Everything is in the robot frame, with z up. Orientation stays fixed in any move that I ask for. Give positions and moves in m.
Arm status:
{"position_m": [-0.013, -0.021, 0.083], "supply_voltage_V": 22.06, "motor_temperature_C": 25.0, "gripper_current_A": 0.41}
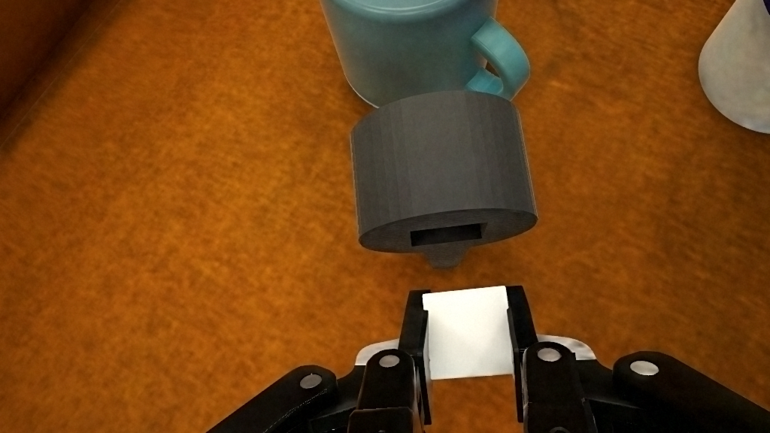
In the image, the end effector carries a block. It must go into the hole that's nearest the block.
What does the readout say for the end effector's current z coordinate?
0.083
